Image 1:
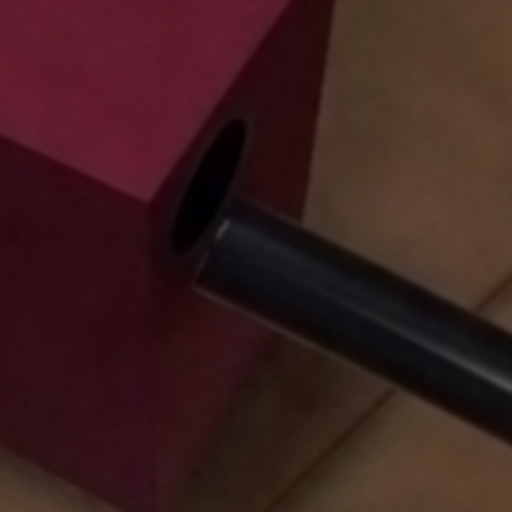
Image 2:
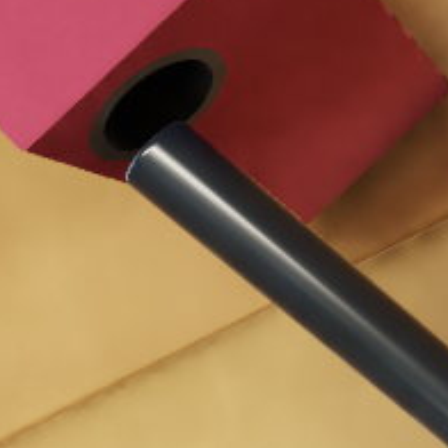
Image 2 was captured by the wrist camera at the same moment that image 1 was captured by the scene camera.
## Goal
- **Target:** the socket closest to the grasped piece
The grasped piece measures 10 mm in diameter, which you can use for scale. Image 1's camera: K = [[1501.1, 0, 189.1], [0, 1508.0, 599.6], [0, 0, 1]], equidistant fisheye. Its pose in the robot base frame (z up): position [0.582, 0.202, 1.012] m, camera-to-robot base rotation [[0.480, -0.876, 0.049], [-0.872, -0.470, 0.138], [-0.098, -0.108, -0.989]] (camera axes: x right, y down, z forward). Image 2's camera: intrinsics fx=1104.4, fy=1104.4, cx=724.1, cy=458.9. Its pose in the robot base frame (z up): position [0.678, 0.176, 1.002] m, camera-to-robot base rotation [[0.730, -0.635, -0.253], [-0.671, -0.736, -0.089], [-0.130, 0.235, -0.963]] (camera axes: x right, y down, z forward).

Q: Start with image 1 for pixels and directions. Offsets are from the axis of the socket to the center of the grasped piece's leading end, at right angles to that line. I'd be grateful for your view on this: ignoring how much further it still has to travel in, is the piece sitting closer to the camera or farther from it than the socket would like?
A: closer

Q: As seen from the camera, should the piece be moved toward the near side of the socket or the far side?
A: far

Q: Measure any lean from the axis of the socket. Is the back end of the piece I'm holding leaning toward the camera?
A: No.

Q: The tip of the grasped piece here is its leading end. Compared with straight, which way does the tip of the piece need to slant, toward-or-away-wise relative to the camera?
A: Away from the camera
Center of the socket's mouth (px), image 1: x=209, y=187
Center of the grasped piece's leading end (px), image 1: x=212, y=239
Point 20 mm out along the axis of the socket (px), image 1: x=397, y=278
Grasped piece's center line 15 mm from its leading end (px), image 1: x=354, y=309
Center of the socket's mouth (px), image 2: x=160, y=105
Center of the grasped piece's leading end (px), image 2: x=155, y=151
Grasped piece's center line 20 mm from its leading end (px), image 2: x=295, y=268
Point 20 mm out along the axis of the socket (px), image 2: x=281, y=236
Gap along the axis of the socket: 2.7 mm
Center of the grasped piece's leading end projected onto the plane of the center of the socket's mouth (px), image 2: x=138, y=133
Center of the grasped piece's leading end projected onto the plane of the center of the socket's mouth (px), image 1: x=187, y=227
